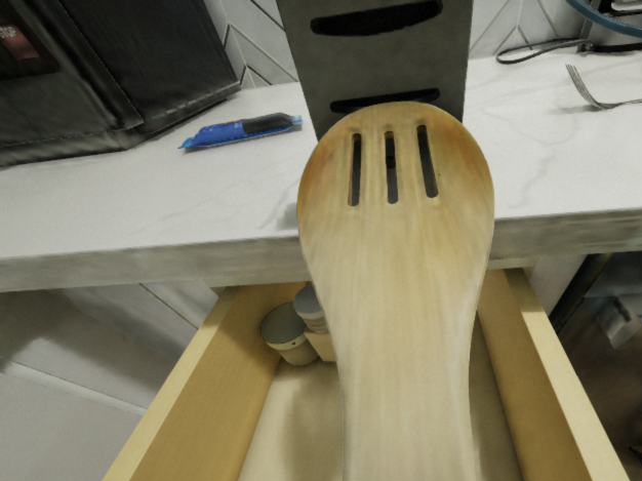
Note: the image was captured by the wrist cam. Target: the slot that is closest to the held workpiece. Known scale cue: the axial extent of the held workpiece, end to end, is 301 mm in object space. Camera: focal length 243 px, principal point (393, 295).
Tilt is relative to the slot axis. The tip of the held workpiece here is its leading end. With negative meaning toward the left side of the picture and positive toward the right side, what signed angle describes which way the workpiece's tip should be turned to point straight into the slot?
+3°
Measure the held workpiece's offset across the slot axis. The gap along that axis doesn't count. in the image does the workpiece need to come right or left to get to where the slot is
left
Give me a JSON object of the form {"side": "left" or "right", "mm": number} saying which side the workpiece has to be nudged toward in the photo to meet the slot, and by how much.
{"side": "left", "mm": 2}
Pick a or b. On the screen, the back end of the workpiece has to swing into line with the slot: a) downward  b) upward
b
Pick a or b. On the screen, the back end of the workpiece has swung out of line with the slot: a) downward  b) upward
a
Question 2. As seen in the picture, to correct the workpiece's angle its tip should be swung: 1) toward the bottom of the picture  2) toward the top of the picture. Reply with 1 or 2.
1
